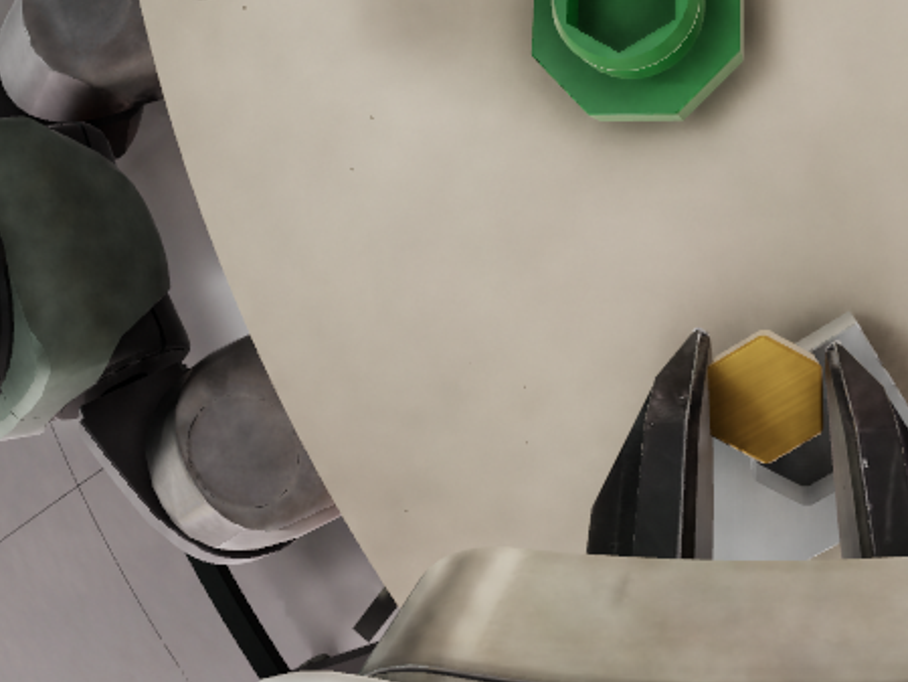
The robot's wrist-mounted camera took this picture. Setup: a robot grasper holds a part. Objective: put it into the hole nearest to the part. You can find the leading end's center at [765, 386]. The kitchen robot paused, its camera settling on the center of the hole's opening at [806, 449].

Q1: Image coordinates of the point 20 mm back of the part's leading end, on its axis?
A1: [764, 400]

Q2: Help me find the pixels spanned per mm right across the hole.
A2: 5.0

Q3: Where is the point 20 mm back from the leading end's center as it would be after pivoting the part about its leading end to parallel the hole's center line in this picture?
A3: [763, 412]

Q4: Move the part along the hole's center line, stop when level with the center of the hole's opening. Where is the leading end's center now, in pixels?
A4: [765, 382]

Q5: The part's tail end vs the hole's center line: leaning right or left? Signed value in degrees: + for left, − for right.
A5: -1

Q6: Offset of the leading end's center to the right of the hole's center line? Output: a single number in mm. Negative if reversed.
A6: -8

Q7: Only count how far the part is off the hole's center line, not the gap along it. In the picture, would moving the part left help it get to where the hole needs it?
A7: No

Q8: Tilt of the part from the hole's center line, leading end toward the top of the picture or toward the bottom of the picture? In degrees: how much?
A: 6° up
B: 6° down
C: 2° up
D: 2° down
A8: B

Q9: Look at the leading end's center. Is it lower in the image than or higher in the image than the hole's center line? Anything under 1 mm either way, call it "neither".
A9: Higher

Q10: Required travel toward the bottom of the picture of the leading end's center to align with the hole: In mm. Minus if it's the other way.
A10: 14
